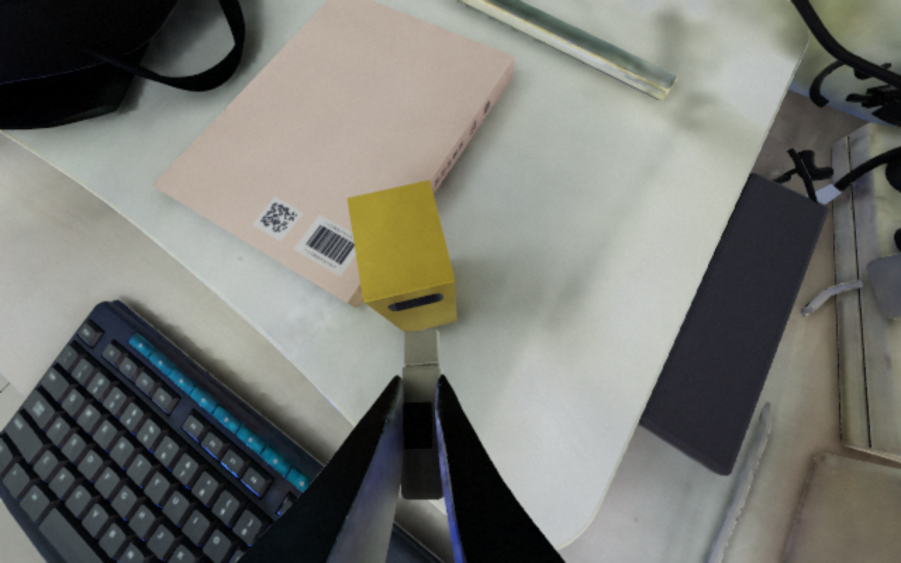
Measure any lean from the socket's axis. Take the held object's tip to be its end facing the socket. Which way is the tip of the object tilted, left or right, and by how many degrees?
Right, 11 degrees
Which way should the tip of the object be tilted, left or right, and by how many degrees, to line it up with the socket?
Left, 11 degrees
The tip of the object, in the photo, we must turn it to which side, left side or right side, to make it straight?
left
